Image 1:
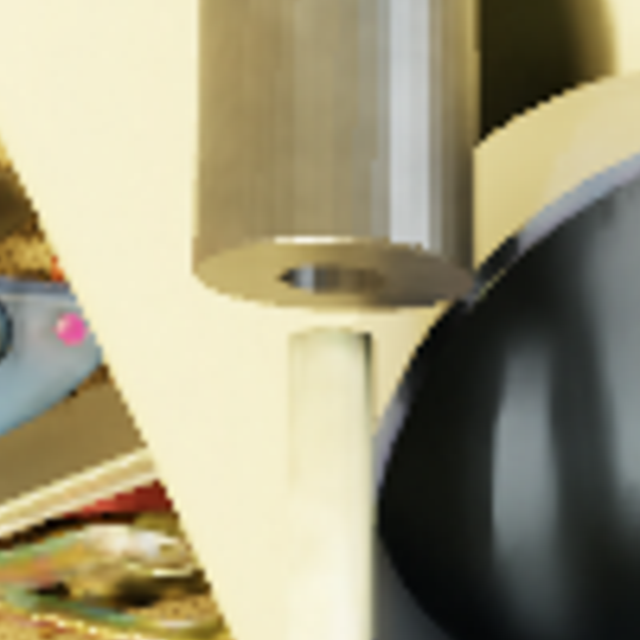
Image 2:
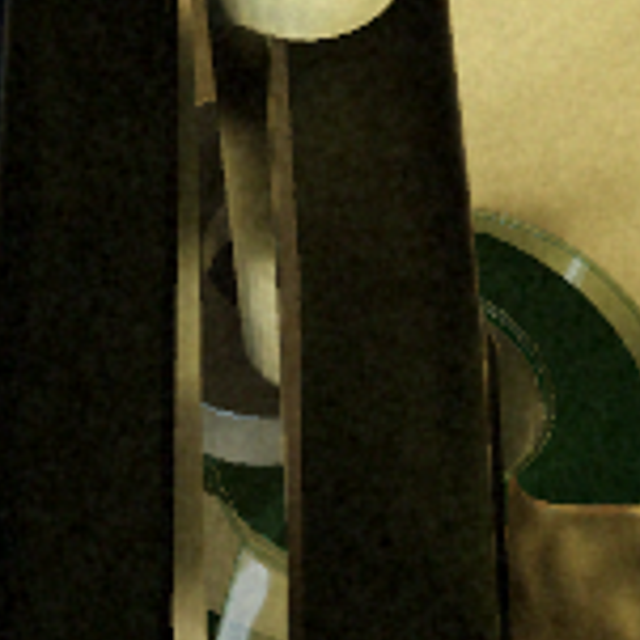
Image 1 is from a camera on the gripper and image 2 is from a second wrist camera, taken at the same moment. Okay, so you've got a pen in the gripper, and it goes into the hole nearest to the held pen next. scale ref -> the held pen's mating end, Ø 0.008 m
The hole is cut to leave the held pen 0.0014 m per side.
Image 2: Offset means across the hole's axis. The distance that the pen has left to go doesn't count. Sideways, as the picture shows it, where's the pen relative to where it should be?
Too far right
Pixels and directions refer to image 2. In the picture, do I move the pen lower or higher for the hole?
Move it higher in the picture.
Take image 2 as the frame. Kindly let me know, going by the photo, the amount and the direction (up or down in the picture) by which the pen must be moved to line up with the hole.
Up, 8 mm
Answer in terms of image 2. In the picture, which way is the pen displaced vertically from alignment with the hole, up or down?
Down
